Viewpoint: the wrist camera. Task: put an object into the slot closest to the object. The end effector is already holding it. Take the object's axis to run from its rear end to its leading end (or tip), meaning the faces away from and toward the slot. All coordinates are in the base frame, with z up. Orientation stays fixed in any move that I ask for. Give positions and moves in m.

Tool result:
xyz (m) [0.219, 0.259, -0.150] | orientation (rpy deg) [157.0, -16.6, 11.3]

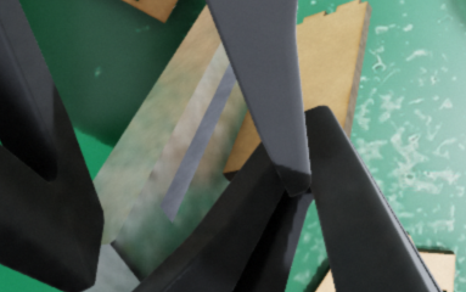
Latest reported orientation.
[157.0, -16.6, 11.3]

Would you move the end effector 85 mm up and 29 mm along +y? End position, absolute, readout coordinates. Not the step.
[0.219, 0.288, -0.065]
